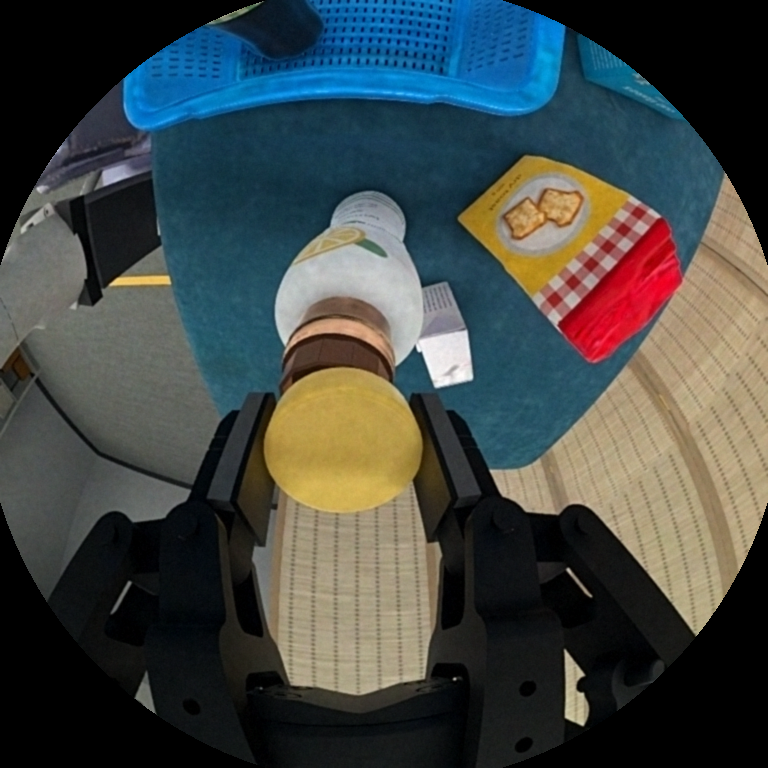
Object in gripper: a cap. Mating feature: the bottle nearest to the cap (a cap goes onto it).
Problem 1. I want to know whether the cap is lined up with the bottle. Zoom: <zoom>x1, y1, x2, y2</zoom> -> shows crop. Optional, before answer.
<zoom>160, 310, 430, 580</zoom>
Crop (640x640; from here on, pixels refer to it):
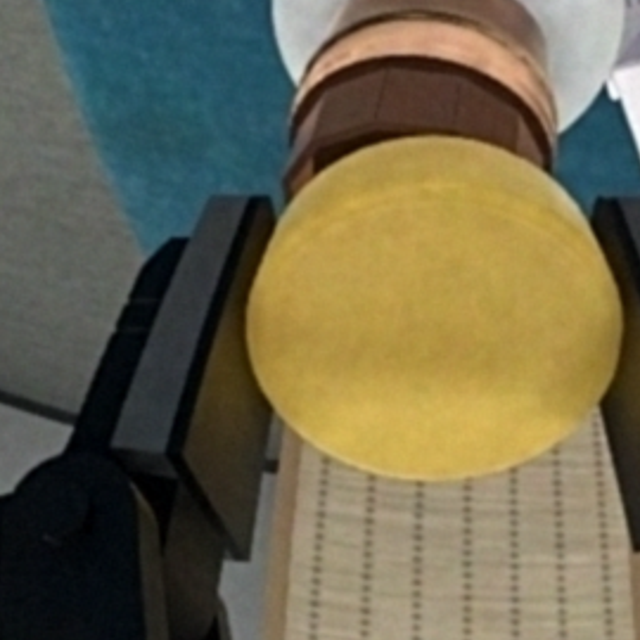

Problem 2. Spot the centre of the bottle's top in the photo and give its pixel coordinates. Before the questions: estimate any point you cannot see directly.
(409, 219)

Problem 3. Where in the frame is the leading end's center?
(433, 290)

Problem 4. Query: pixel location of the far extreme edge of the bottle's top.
(401, 289)

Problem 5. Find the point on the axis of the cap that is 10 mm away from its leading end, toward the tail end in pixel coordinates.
(434, 340)

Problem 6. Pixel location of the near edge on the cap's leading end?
(452, 133)

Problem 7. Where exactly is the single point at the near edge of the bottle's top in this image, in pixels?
(420, 123)

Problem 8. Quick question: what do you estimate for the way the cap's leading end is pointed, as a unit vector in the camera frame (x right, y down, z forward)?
[-0.14, -0.40, 0.91]

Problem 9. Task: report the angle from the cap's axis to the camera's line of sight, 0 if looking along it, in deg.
33 degrees

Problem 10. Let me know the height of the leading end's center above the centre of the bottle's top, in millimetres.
10.5 mm

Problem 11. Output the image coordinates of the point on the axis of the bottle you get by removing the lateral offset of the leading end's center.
(398, 286)

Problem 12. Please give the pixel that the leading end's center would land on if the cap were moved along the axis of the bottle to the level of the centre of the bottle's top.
(441, 222)

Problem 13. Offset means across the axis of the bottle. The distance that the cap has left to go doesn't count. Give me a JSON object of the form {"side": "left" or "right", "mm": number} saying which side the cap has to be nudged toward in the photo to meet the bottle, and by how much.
{"side": "left", "mm": 4.2}

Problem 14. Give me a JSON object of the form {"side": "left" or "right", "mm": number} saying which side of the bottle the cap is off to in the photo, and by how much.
{"side": "right", "mm": 4.2}

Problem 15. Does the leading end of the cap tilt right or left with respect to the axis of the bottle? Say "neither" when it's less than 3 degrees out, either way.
left

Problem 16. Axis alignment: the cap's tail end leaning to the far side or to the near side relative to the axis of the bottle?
near side

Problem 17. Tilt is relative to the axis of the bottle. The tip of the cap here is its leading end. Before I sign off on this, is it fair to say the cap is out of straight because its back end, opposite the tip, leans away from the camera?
No
